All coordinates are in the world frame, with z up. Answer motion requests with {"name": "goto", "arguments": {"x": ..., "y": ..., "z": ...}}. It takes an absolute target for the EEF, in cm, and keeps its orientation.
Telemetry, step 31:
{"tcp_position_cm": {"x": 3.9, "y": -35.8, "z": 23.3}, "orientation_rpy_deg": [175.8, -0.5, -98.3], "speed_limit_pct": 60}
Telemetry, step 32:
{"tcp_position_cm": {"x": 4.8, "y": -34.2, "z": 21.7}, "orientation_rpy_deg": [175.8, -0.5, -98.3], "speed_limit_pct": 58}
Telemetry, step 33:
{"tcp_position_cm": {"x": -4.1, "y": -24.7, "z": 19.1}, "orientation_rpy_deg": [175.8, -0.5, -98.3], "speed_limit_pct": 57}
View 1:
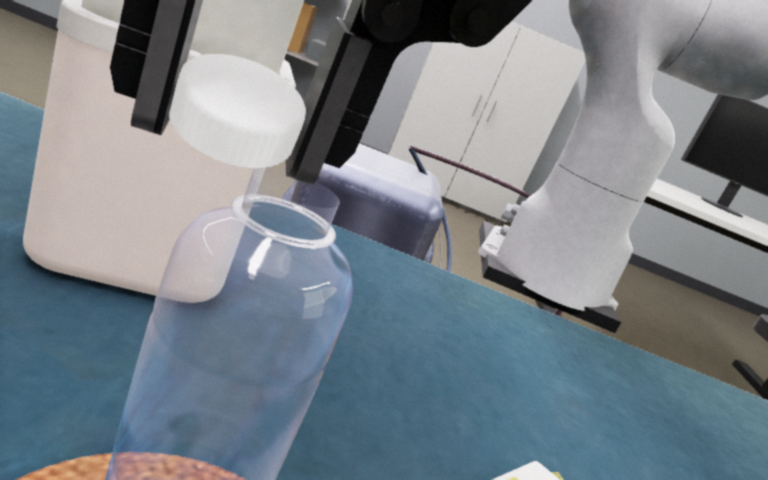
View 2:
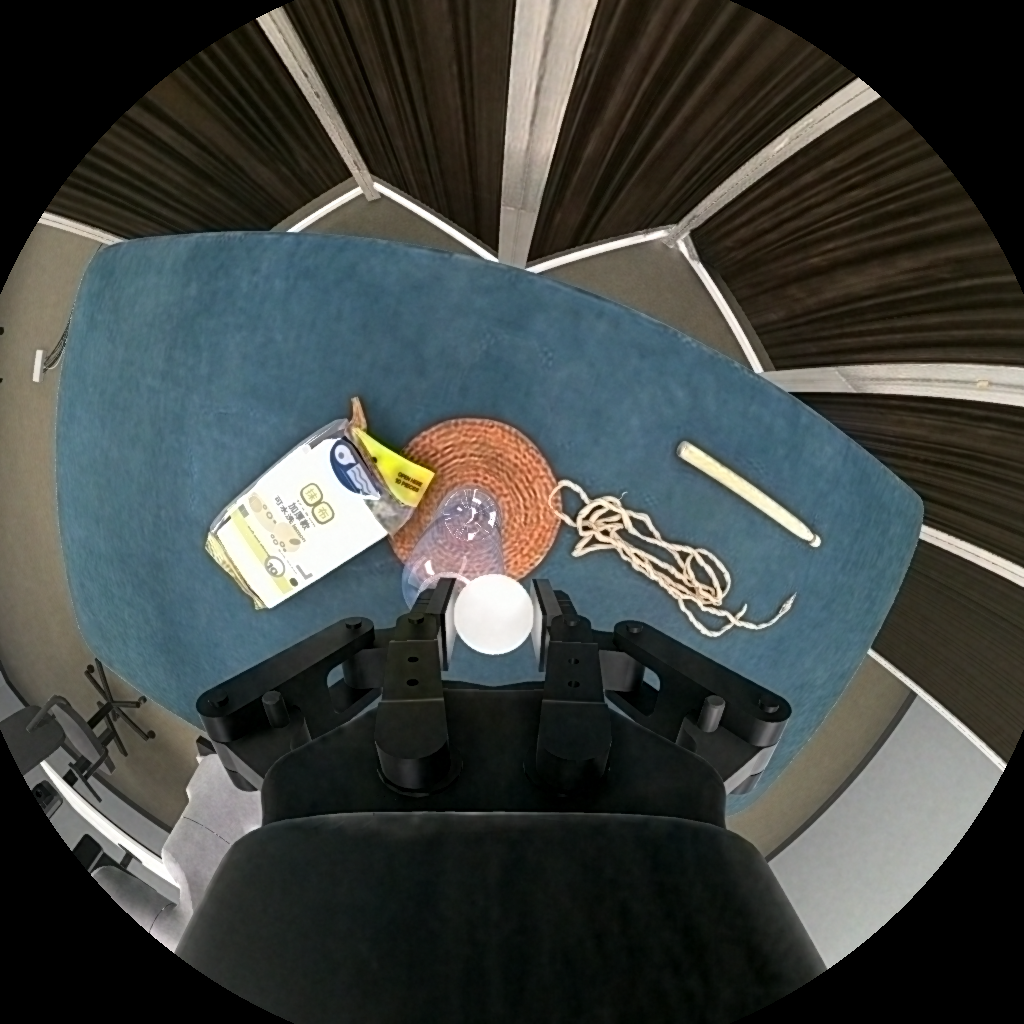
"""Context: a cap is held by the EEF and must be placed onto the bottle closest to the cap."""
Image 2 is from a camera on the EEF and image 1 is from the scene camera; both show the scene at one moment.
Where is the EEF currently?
{"x": -4.1, "y": -24.7, "z": 19.1}
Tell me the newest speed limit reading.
57%
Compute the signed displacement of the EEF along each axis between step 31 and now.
{"x": -8.0, "y": 11.1, "z": -4.2}
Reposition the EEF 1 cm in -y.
{"name": "goto", "arguments": {"x": -4.1, "y": -25.7, "z": 19.1}}
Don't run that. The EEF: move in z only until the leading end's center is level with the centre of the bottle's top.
{"name": "goto", "arguments": {"x": -4.1, "y": -24.7, "z": 16.8}}
